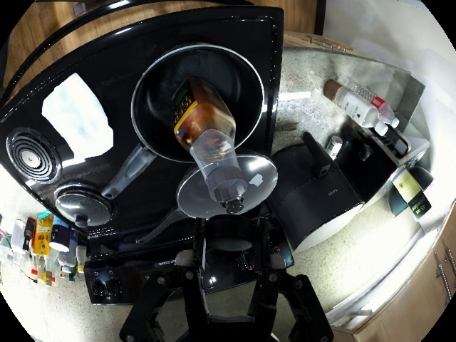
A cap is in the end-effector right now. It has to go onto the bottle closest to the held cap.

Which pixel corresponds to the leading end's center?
(231, 223)

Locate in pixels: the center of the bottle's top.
(229, 191)

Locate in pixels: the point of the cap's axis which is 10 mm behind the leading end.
(231, 234)

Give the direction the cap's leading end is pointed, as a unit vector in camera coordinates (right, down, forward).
[0.05, -0.75, 0.66]

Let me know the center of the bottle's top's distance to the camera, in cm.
15.7 cm

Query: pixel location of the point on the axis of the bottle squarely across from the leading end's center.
(239, 218)

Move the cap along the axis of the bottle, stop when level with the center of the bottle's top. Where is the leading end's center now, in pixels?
(222, 196)

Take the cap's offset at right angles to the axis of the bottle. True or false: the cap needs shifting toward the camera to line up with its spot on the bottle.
True

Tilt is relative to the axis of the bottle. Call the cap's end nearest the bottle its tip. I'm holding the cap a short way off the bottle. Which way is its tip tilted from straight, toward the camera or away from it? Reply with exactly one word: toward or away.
away

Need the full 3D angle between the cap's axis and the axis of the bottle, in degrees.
20
